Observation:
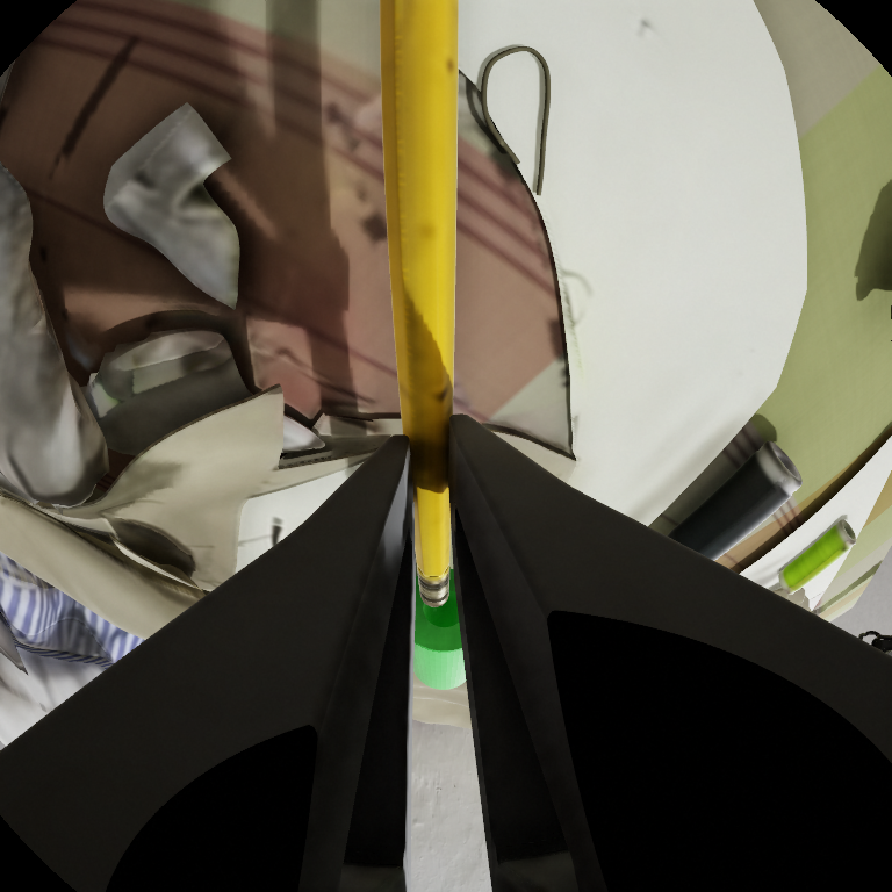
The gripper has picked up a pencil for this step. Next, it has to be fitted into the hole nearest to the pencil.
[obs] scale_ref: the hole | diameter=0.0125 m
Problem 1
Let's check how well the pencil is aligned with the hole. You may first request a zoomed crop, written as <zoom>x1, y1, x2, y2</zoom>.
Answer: <zoom>370, 540, 500, 670</zoom>
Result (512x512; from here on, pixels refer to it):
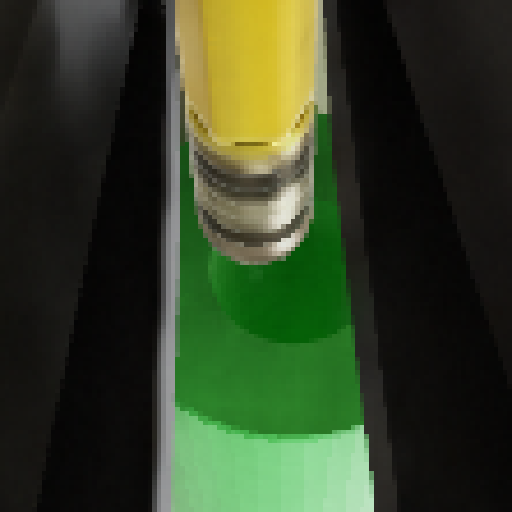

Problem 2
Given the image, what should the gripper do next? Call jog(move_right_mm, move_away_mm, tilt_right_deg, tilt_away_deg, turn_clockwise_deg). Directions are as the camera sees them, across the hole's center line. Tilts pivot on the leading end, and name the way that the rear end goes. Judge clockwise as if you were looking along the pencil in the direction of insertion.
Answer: jog(2.7, 0.1, 0, 0, 0)

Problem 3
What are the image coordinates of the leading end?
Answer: (255, 218)

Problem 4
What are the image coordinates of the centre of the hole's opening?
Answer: (292, 267)

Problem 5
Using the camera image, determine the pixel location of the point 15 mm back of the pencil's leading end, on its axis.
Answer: (250, 122)

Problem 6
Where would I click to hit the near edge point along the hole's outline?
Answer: (293, 343)

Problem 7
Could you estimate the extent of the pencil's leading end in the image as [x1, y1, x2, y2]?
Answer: [199, 169, 312, 269]

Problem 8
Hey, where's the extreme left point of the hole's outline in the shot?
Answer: (209, 267)

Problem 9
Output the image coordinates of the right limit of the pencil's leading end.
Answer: (312, 217)

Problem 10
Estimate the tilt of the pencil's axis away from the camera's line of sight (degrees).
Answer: 24

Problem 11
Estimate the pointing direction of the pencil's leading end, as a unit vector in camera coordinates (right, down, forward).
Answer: [0.00, 0.71, 0.70]

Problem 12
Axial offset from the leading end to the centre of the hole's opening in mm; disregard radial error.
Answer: 10 mm

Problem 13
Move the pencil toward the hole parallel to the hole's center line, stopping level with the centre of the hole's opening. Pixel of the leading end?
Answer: (257, 269)

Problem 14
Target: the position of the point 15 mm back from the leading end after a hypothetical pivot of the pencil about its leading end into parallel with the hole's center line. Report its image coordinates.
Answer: (252, 123)

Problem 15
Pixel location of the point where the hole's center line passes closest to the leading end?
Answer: (293, 216)
